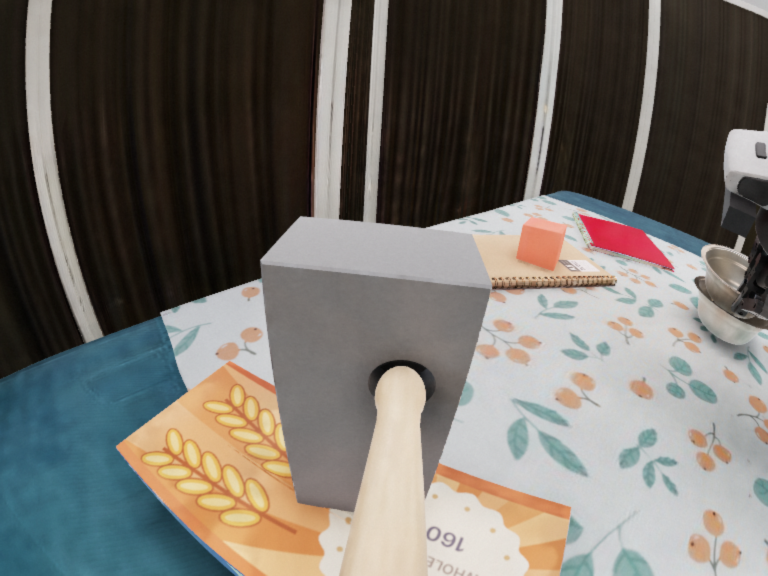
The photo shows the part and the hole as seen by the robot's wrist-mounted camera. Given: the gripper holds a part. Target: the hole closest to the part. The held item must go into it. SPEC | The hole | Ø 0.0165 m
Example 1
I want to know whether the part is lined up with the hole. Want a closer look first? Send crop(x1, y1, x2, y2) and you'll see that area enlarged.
crop(280, 280, 540, 540)
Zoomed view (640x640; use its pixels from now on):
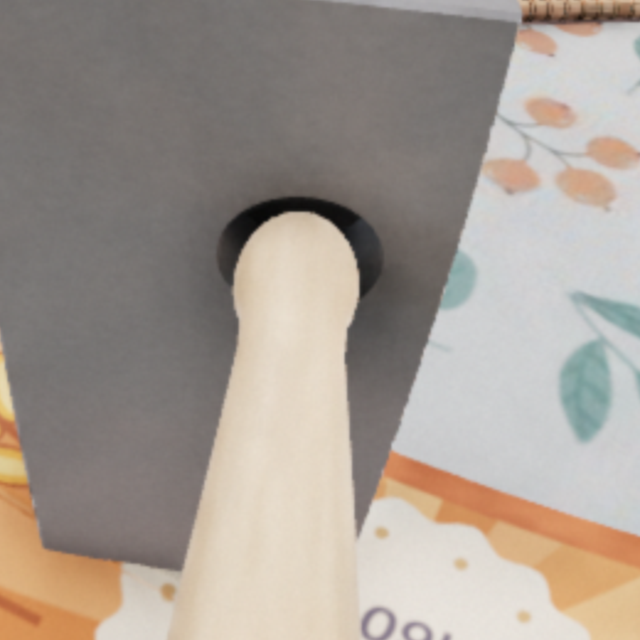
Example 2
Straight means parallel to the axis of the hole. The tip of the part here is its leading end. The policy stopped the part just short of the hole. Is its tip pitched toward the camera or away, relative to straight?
Its tip is pitched toward the camera.
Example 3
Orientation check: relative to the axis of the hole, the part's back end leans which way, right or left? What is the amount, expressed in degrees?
1° left
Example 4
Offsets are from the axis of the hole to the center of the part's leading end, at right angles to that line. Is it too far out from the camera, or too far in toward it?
Too far in toward the camera, 6 mm.
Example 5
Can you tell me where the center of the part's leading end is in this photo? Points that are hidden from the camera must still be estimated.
(301, 223)
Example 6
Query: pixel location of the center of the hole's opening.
(299, 260)
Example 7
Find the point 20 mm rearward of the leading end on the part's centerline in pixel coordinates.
(286, 410)
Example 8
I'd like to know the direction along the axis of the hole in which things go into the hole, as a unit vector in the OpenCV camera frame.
[0.08, -0.48, 0.87]
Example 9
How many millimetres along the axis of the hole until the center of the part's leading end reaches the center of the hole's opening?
1 mm
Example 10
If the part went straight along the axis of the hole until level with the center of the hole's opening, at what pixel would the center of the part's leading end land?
(301, 217)
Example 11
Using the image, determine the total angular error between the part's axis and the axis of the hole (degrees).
8
